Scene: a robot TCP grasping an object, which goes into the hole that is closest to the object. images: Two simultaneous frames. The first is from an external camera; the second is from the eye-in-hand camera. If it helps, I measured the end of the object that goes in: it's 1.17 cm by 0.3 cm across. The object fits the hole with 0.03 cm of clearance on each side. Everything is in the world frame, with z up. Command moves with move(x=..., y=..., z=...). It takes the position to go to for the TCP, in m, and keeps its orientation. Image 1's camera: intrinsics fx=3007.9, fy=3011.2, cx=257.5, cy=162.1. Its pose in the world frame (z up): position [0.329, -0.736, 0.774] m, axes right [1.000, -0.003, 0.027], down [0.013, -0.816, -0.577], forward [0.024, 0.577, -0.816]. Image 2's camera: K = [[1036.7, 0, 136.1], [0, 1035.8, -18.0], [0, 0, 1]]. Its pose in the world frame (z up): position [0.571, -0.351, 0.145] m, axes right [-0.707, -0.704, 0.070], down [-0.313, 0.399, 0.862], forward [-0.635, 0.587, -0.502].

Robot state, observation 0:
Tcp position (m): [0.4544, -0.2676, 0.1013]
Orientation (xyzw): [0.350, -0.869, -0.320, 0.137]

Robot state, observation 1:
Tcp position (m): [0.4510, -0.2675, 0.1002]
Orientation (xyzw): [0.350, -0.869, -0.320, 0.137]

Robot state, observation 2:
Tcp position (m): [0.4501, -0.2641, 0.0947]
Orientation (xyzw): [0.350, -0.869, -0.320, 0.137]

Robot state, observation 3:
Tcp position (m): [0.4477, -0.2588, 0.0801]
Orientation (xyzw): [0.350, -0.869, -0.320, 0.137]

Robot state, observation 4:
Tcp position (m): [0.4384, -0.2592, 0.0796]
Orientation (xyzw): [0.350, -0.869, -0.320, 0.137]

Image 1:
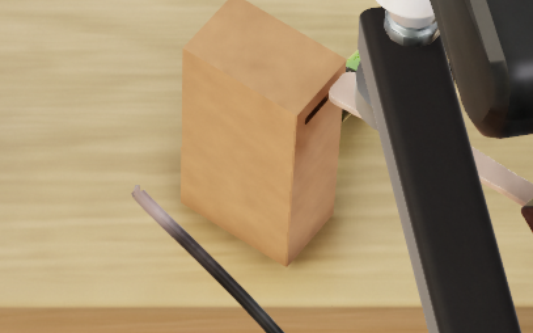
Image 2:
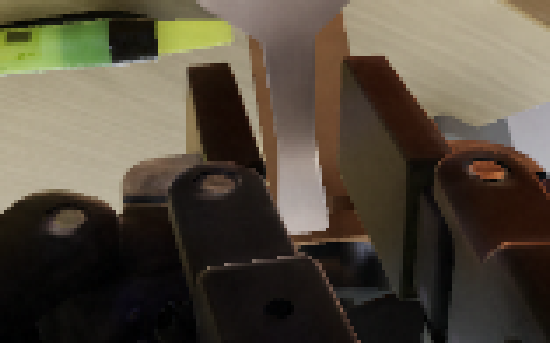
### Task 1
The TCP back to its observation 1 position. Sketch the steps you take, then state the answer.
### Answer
Now at [0.4384, -0.2592, 0.0796]
Move by [0.0126, -0.0083, 0.0206]
x: 0.4384 + 0.0126 = 0.4510
y: -0.2592 - 0.0083 = -0.2675
z: 0.0796 + 0.0206 = 0.1002
Answer: move(x=0.4510, y=-0.2675, z=0.1002)
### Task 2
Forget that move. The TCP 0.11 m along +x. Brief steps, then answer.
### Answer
Now at [0.4384, -0.2592, 0.0796]
Move by [0.1100, 0.0000, 0.0000]
x: 0.4384 + 0.1100 = 0.5484
y: -0.2592 + 0.0000 = -0.2592
z: 0.0796 + 0.0000 = 0.0796
Answer: move(x=0.5484, y=-0.2592, z=0.0796)
